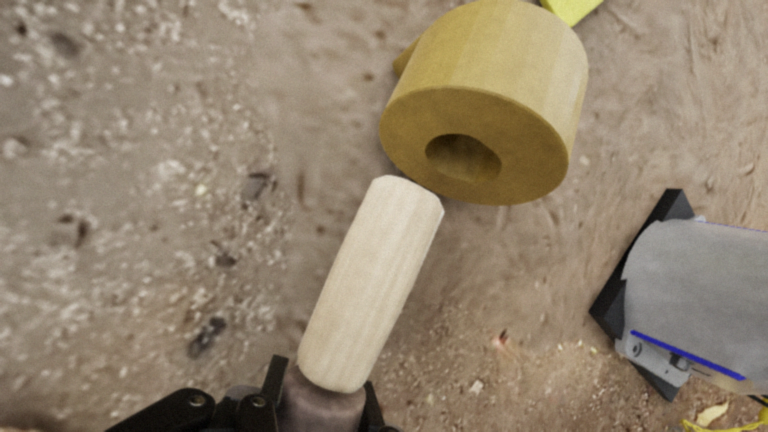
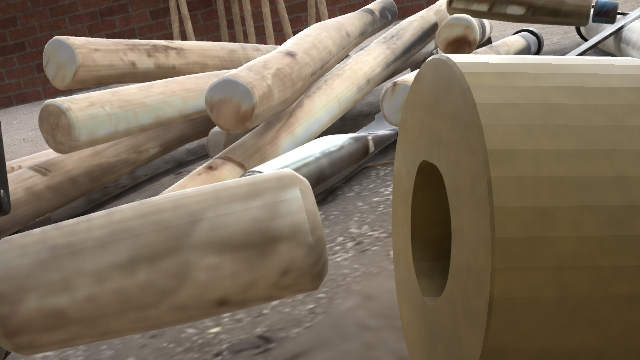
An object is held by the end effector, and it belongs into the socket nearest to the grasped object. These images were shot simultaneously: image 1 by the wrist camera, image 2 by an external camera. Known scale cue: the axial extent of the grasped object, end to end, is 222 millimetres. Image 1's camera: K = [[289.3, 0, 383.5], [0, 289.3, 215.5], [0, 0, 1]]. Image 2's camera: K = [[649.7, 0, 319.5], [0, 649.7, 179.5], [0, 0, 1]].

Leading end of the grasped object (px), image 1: (409, 187)
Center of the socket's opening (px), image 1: (462, 160)
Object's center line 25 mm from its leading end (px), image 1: (390, 235)
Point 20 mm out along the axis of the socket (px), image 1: (450, 192)
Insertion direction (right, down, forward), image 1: [0.38, -0.87, 0.31]
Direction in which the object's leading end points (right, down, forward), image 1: [0.37, -0.93, 0.07]
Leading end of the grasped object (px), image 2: (317, 223)
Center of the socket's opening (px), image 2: (428, 230)
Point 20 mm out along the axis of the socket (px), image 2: (356, 231)
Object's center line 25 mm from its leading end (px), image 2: (236, 244)
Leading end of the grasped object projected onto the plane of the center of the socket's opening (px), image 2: (410, 222)
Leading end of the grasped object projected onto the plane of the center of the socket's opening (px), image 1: (429, 140)

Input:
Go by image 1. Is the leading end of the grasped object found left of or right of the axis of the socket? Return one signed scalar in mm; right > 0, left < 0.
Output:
-19.4

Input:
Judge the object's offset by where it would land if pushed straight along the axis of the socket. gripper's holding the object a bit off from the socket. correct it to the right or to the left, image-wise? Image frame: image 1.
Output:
to the right

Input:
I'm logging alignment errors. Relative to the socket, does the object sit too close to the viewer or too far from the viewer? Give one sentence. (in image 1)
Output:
It sits too close to the viewer.

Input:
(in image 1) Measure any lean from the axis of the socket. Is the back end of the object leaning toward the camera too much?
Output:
No

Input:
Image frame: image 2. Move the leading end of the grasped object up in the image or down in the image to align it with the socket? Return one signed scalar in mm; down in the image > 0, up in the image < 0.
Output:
2.4

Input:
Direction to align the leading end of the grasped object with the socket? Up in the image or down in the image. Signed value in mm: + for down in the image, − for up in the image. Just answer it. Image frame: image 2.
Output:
2.4
